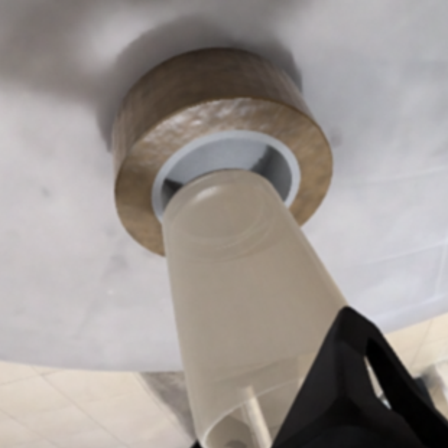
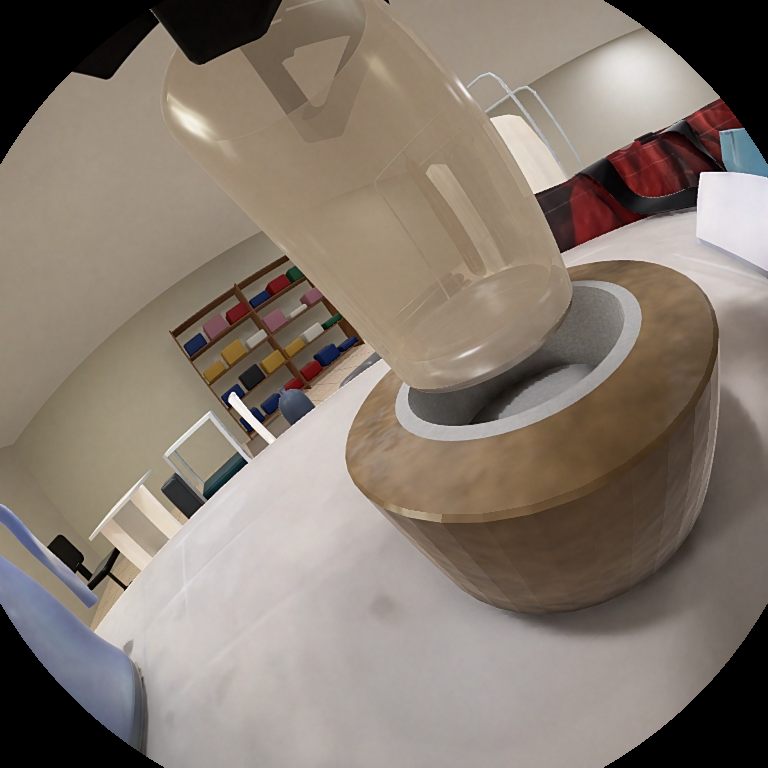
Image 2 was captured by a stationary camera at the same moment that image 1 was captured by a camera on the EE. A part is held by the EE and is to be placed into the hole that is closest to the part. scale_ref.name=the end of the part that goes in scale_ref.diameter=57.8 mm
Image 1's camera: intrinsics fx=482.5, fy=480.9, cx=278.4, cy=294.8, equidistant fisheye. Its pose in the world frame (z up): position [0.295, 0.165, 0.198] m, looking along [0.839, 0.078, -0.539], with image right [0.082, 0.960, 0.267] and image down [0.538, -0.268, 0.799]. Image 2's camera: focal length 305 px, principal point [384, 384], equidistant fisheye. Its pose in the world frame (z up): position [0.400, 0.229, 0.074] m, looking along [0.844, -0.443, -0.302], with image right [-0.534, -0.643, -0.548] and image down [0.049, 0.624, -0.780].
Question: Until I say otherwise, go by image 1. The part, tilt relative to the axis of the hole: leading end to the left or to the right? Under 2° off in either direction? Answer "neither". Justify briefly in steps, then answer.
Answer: Leading end at [219, 212]
50 mm back along its center line: [252, 299]
If it were straight, that would be at [244, 302]
The difference has a component of 8.0 px to the right
At about 2.58 px/mm, that's 8.0 / 2.58 = 3.1 mm
Its tail end leans asin(3.1 / 50) = 4° that way, so its leading end points to the left
So: left
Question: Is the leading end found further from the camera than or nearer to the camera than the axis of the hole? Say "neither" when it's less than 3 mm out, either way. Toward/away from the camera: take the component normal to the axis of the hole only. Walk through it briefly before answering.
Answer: Image 1: leading end at [219, 212], hole at [227, 192]
Image 2: leading end at [486, 331], hole at [508, 341]
Let g be the gap along the axis, d the offset away from image 1's camera, and s the offset to the right in image 1
s ≈ -5.8 mm
In image 1 it looks 7.7 mm out along the axis: 0.69 g + 0.72 d + 0.01 s = 7.7
In image 2 it looks -4.3 mm across the axis (right is positive): -0.82 d - 0.57 s = -4.3
Solving: g = 1.6 mm, d = 9.3 mm
So: further
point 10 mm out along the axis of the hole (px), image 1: [232, 207]
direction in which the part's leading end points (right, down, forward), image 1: [-0.33, -0.78, 0.53]
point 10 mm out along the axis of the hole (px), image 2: [491, 306]
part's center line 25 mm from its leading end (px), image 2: [437, 253]
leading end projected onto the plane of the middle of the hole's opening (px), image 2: [489, 335]
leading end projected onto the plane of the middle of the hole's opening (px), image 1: [218, 209]
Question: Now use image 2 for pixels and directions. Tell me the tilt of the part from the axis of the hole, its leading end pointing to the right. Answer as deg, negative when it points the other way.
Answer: 2
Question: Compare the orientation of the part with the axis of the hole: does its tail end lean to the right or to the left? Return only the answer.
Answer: left
